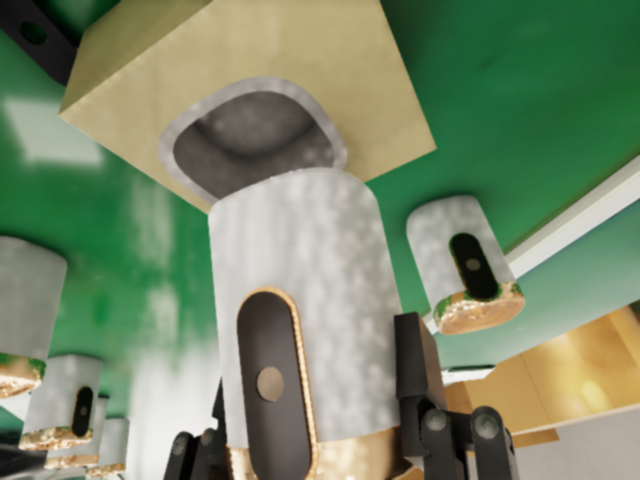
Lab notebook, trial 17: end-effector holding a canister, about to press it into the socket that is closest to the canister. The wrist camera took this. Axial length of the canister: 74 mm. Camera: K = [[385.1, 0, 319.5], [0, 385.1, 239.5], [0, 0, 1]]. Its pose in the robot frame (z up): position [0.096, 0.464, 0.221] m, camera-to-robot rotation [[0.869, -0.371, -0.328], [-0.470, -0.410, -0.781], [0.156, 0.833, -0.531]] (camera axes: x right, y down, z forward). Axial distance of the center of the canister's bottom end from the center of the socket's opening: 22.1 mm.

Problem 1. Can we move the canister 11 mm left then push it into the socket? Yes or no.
No. Swing the canister's rear end 15.2° towards the camera, pivoting on its leading end. Then make that move, and guide it straight in.
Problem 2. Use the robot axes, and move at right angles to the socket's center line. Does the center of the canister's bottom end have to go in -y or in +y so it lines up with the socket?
+y
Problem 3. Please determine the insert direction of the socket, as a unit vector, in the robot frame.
[0.00, 0.00, -1.00]
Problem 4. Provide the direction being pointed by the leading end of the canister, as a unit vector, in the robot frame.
[0.11, 0.24, -0.96]
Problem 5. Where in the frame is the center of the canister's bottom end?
[295, 206]
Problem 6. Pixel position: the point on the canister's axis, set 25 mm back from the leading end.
[307, 282]
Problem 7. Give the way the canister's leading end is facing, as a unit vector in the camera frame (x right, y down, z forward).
[-0.16, -0.94, 0.29]
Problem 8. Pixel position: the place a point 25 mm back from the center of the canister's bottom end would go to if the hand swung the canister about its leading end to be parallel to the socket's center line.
[306, 274]
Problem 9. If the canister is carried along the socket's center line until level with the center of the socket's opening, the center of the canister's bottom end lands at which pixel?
[288, 157]
